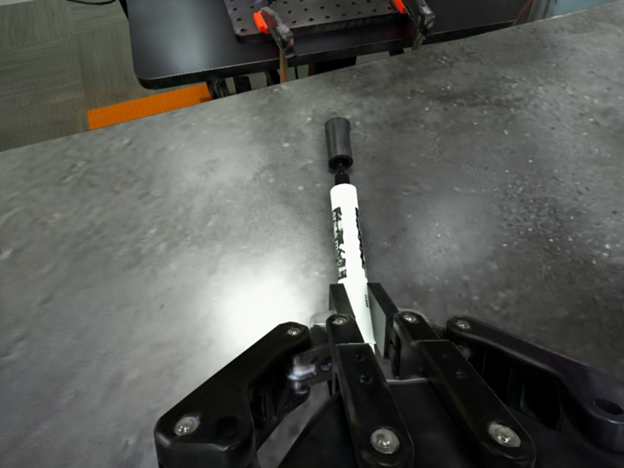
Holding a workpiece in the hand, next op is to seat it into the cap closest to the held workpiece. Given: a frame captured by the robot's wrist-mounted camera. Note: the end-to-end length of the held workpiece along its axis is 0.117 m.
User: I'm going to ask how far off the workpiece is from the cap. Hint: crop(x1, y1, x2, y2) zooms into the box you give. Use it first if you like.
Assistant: crop(290, 120, 390, 220)
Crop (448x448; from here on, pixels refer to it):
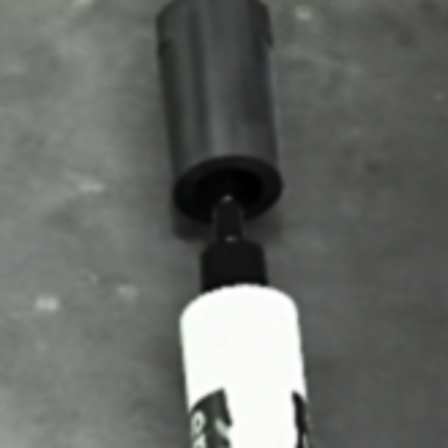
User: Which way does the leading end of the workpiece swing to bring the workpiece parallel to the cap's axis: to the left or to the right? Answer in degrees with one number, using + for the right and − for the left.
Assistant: 0
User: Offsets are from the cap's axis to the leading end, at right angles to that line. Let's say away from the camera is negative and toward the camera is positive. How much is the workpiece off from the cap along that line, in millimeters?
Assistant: +1.6 mm
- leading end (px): (225, 197)
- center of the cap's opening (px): (227, 191)
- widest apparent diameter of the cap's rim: 73 px
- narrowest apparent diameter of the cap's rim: 45 px
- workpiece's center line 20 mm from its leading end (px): (237, 313)
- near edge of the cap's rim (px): (225, 168)
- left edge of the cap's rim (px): (191, 195)
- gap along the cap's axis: 2.2 mm
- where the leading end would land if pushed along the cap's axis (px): (224, 184)
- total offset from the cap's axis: 1.7 mm
